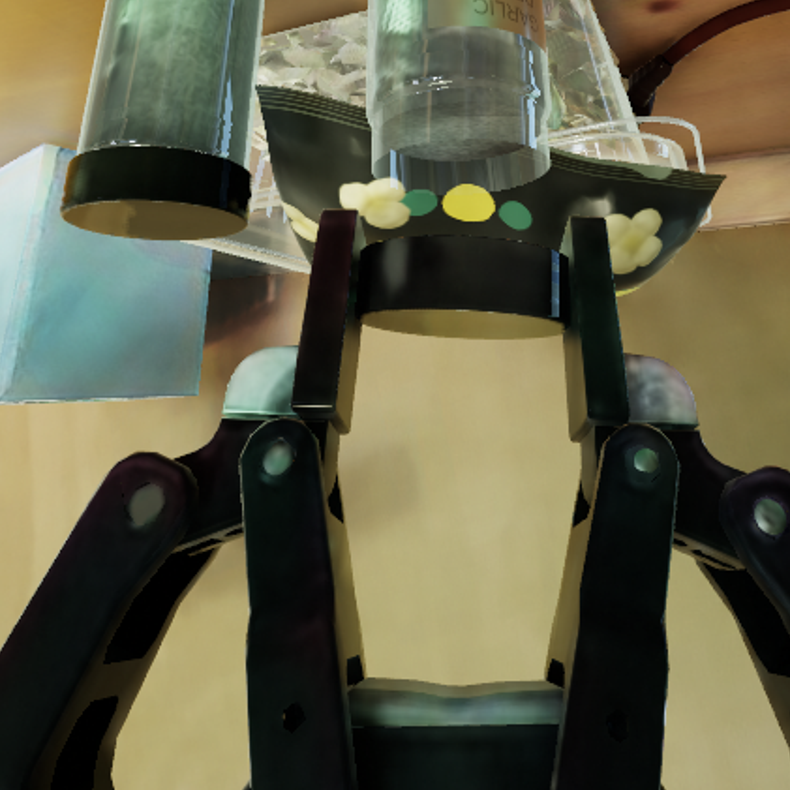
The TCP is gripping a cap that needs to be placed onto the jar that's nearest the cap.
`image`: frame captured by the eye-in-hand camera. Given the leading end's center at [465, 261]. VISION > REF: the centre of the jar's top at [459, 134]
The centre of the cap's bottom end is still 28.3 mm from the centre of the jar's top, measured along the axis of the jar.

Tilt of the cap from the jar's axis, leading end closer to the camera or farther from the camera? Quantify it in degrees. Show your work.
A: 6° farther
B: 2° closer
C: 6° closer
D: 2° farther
If it were straight, the cap would be seen about 80° from end-on
It's seen about 78° from end-on
Its tail end leans 80 - 78 = 2° closer to the camera, so its leading end points farther from the camera
=> D
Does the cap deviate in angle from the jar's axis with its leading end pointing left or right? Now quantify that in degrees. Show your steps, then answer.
Leading end at [465, 261]
10 mm back along its center line: [463, 311]
If it were straight, that would be at [467, 311]
The difference has a component of 4.2 px left
At about 4.91 px/mm, that's 4.2 / 4.91 = 0.9 mm
Its tail end leans asin(0.9 / 10) = 5° that way, so its leading end points right
=> Right, 5°
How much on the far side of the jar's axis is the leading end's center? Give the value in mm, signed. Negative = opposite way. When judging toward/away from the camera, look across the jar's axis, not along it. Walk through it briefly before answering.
Leading end at [465, 261], jar at [459, 134]
Gap along the axis ≈ 28.3 mm
Pushed straight on, it lands at [460, 135]
Its miss has a component of 0.8 px farther from the camera
Scale that way ≈ 1.58 px/mm
Offset = 0.8 / 1.58 = 0.5 mm
=> +0.5
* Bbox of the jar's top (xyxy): [378, 102, 541, 161]
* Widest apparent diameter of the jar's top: 164 px
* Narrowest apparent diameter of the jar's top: 59 px
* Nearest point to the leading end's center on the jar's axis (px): [464, 261]
